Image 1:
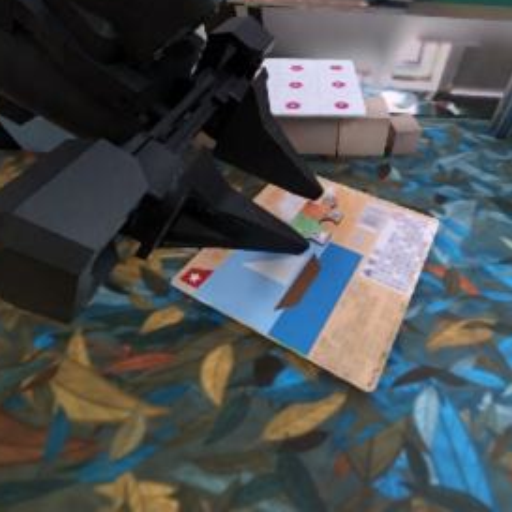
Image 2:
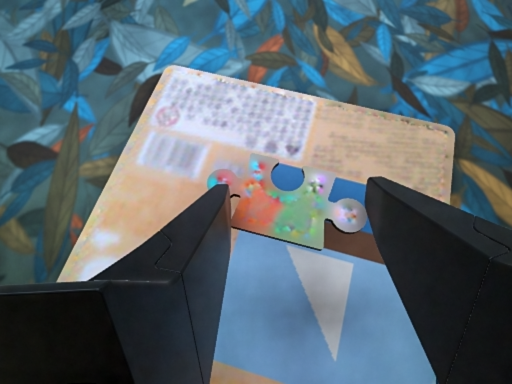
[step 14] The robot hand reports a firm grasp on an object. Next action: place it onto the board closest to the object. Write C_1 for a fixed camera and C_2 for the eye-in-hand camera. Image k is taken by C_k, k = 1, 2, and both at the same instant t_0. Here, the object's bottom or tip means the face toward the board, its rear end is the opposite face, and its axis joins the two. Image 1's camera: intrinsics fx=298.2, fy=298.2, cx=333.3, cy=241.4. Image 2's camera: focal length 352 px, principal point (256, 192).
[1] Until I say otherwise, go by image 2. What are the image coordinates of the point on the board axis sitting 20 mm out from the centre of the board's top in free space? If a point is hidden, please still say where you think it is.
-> (264, 212)
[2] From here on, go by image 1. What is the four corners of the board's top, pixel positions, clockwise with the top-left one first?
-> (167, 282), (287, 165), (440, 220), (373, 395)
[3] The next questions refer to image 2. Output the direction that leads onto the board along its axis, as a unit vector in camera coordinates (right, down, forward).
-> [0.01, 0.40, 0.91]
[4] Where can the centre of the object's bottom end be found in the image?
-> (284, 201)
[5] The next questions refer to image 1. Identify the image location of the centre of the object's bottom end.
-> (315, 224)
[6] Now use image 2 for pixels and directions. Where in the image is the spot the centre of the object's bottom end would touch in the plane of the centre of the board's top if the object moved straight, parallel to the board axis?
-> (279, 231)
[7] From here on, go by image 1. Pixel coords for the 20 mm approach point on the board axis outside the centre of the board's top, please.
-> (318, 230)
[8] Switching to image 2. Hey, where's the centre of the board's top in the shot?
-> (264, 229)
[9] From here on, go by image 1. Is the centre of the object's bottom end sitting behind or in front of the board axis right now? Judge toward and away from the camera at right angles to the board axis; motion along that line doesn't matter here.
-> in front
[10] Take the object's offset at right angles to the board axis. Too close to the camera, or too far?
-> Too close.
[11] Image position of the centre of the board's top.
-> (318, 248)
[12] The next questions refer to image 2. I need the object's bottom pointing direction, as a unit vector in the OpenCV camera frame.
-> [0.01, 0.37, 0.93]
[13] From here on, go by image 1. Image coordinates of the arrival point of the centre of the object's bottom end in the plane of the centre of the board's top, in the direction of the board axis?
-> (315, 255)
